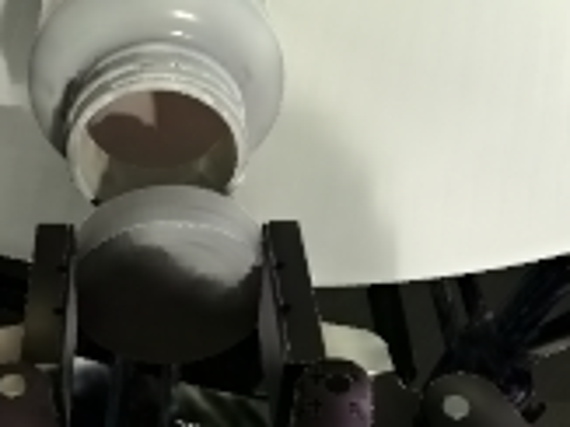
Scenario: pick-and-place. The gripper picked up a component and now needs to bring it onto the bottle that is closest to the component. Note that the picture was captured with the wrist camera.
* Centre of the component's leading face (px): [168, 260]
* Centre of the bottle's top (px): [156, 158]
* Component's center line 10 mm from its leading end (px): [169, 295]
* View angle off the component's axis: 42.8°
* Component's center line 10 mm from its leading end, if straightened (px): [168, 295]
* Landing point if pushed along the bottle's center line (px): [168, 243]
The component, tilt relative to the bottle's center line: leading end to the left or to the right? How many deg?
0.5° left
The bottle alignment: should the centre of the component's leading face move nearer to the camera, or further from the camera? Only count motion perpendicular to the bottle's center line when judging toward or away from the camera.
Nearer
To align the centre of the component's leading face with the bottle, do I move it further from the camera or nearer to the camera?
Nearer
